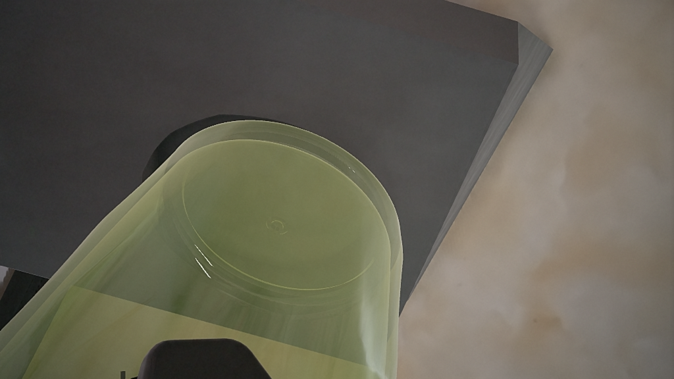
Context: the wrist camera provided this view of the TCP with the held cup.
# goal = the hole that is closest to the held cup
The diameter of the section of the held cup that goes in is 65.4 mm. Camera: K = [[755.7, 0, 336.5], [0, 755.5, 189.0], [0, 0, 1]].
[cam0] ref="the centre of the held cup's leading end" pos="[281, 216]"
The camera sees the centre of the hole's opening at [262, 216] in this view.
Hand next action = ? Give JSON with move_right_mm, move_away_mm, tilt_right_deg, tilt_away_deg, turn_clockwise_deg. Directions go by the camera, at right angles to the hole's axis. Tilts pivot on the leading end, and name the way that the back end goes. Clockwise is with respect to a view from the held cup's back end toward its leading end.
{"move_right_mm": -4.6, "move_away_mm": 9.1, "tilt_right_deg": 4, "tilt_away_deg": 0, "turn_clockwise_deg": 0}
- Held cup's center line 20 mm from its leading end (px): [256, 273]
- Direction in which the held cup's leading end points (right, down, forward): [0.24, -0.64, 0.73]
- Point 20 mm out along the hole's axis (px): [243, 271]
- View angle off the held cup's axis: 47°
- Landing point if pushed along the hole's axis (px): [287, 198]
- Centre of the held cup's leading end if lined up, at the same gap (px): [256, 233]
